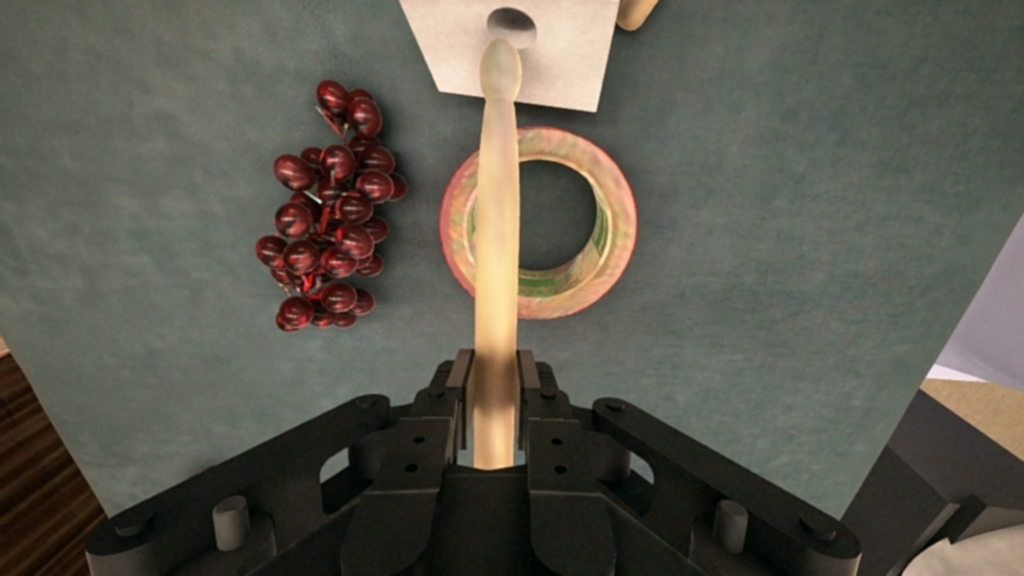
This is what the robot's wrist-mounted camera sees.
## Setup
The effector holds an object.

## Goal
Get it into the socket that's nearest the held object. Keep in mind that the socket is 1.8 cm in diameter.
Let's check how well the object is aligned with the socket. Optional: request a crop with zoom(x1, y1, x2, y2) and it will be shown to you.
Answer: zoom(410, 0, 650, 240)
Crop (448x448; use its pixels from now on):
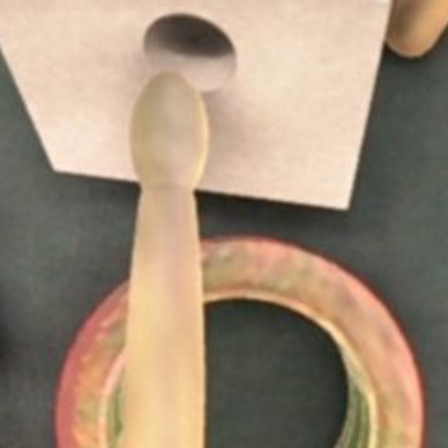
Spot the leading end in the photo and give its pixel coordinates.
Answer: (169, 71)
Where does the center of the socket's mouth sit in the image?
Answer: (190, 54)
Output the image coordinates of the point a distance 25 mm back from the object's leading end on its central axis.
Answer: (167, 213)
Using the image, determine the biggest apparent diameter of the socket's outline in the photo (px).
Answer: 98
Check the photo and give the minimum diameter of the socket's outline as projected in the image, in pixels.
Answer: 72
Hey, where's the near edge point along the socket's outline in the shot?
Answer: (199, 16)
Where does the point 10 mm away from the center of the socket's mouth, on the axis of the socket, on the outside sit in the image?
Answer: (179, 103)
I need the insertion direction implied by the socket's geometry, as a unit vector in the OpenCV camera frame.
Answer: [0.20, -0.97, 0.11]
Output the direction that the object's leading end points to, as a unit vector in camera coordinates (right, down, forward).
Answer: [0.02, -0.99, -0.17]
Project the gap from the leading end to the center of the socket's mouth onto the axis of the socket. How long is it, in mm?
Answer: 4.6 mm
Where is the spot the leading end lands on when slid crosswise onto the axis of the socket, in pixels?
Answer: (185, 76)
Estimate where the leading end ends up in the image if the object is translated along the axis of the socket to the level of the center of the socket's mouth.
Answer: (174, 49)
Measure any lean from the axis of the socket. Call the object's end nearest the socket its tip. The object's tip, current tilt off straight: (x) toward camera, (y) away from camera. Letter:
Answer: x
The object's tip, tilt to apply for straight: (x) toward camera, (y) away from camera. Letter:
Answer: y
